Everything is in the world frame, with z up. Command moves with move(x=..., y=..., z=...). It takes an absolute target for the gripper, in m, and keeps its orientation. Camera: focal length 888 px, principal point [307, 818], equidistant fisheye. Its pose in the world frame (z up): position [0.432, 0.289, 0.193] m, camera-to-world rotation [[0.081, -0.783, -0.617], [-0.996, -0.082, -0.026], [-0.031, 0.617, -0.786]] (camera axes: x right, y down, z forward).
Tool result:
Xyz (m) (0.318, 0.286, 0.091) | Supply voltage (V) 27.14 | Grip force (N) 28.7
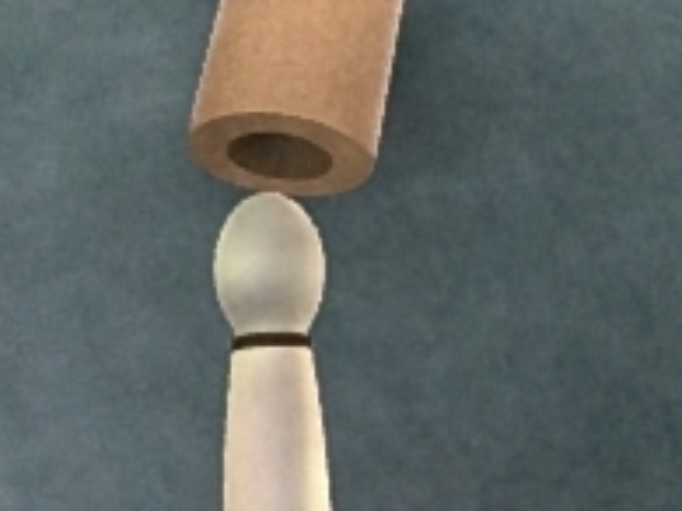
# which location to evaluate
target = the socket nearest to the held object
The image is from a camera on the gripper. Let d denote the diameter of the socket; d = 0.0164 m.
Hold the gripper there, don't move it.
move(x=0.318, y=0.286, z=0.091)

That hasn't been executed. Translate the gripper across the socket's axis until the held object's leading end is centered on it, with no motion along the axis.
move(x=0.314, y=0.287, z=0.081)
